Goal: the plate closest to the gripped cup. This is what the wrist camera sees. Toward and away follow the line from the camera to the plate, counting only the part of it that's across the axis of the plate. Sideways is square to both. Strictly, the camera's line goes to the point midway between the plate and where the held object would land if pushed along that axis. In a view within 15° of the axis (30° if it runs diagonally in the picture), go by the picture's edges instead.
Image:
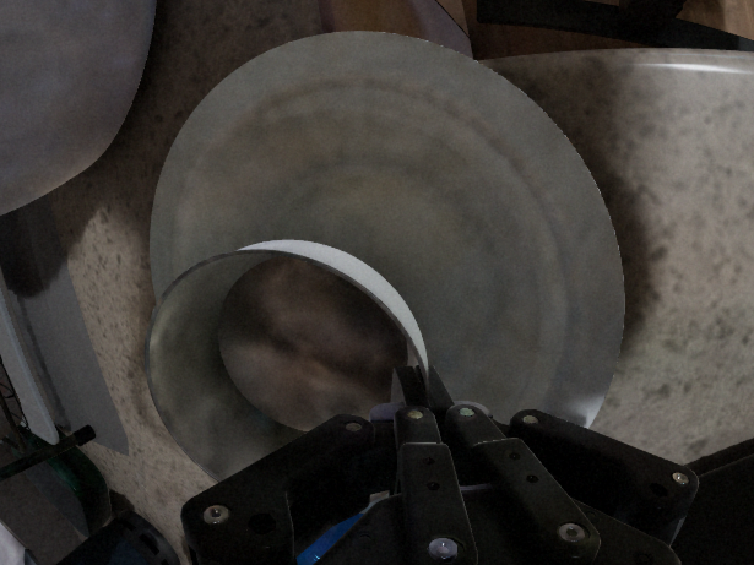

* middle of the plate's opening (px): x=336, y=315
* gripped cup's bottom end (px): x=307, y=351
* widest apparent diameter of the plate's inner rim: 456 px
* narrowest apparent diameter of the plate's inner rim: 396 px
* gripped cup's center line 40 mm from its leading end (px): x=275, y=399
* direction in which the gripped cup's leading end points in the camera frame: [0.24, -0.37, 0.90]
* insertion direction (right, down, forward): [0.45, -0.35, 0.82]
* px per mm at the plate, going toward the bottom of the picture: 2.3
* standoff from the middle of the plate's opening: 11.6 mm
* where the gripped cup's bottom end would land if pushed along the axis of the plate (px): x=320, y=340
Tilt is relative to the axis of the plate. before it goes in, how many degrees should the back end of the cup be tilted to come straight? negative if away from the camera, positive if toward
-10°
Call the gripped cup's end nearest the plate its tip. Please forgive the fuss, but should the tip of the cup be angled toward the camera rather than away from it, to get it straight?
Yes
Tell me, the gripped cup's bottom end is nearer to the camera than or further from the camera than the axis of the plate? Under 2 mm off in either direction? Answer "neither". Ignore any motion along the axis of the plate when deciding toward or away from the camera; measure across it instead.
further
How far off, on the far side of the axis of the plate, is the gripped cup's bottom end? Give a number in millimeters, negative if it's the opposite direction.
+15.5
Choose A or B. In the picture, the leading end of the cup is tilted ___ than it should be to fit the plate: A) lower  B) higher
B
